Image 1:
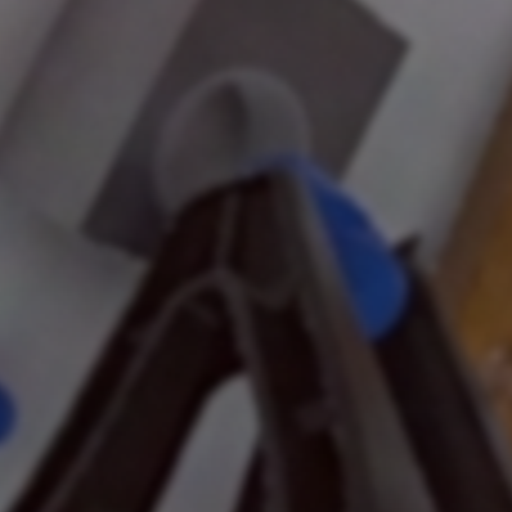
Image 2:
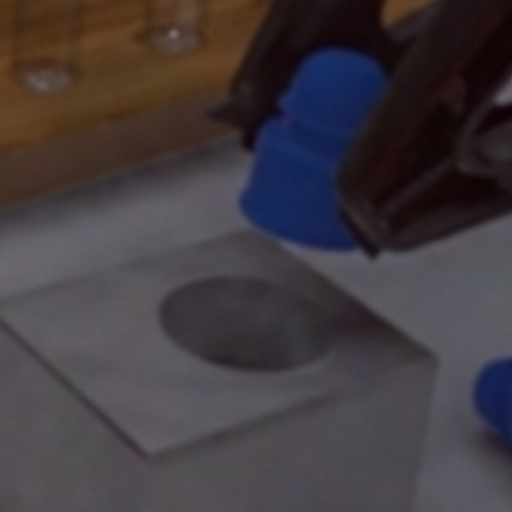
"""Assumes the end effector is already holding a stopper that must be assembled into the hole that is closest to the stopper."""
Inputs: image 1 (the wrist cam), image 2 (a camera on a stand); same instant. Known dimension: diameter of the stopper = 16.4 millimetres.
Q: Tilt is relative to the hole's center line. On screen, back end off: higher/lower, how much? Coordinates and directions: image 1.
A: Lower, 8°
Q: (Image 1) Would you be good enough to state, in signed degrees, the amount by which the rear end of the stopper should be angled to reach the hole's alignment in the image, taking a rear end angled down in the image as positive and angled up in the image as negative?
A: -8°
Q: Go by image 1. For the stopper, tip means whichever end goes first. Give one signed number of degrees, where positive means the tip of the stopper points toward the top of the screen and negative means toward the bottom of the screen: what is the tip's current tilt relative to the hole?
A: 8
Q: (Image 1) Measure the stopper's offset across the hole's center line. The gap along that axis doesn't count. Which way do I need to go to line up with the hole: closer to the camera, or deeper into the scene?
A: Deeper into the scene.
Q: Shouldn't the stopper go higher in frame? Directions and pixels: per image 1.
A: Yes
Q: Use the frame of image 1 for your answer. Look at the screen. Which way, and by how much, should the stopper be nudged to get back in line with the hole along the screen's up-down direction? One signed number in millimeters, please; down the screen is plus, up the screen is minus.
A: -4.7 mm
